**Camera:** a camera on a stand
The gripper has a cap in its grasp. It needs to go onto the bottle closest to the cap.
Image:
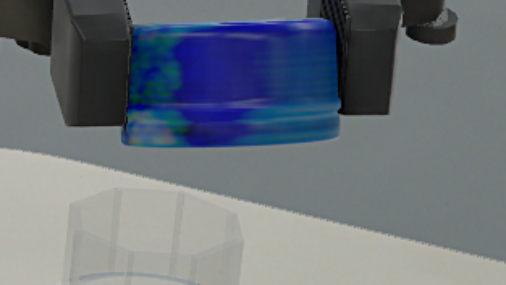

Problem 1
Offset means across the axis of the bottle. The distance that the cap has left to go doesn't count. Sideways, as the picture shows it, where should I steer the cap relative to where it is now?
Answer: Further left
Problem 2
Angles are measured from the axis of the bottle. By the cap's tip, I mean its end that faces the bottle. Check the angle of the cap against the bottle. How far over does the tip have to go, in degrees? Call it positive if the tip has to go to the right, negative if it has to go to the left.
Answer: -8°
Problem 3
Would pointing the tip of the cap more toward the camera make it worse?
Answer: Yes
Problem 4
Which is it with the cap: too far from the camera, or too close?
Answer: Too far from the camera, 3.1 mm.
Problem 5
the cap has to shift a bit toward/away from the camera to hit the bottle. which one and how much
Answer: toward, 3.1 mm
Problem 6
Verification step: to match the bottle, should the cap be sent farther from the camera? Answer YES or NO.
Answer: NO
